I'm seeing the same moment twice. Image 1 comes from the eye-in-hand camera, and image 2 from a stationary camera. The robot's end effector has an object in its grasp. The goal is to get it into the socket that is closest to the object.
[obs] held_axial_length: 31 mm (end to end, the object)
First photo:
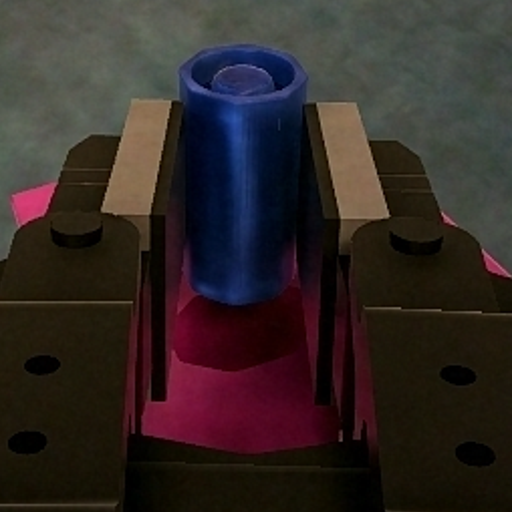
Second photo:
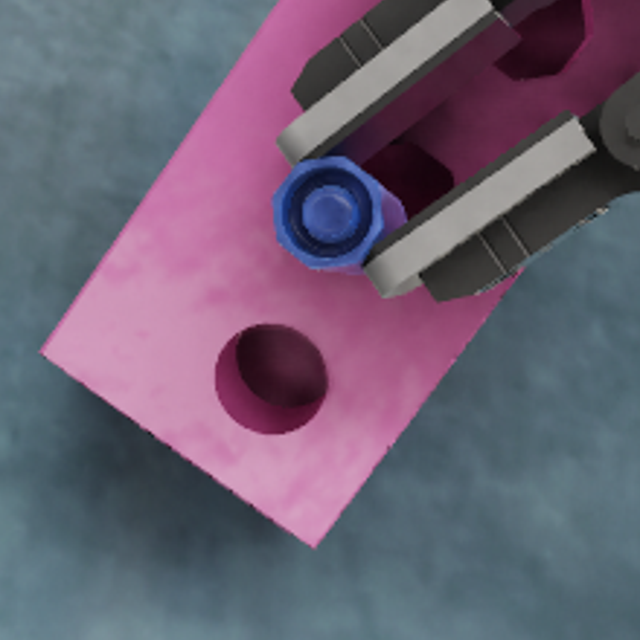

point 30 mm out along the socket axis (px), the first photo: (201, 125)
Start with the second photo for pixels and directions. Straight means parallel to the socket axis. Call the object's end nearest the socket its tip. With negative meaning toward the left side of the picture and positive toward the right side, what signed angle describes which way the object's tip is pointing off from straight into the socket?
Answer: +3°
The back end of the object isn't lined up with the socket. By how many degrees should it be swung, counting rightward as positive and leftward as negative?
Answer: +3°
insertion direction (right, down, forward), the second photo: [0.09, -0.12, 0.99]
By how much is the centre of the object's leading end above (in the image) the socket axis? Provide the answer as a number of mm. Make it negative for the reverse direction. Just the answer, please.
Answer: -3.8
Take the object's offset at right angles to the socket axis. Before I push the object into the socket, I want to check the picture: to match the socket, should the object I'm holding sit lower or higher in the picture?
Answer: higher
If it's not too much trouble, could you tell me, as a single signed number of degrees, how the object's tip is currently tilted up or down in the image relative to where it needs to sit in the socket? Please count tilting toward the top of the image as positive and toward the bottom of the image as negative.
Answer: -11°
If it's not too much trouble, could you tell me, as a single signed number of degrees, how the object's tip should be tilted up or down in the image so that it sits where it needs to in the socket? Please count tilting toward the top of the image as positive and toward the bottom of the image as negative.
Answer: +11°
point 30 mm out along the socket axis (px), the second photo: (381, 223)
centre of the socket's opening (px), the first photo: (241, 323)
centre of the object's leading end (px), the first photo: (238, 271)
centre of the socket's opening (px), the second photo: (397, 203)
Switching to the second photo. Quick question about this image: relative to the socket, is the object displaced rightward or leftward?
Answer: It's displaced leftward.
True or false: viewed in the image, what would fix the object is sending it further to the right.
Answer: True
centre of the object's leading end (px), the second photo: (361, 228)
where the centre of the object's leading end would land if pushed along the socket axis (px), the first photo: (242, 295)
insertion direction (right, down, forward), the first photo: [0.19, 0.89, 0.41]
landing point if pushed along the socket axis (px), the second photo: (364, 225)
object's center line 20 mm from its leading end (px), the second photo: (340, 218)
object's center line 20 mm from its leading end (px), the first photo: (241, 147)
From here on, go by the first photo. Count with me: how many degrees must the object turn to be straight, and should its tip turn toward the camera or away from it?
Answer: 5 degrees, toward the camera.
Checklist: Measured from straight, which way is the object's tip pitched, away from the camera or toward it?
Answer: The tip is pitched 5° away from the camera.
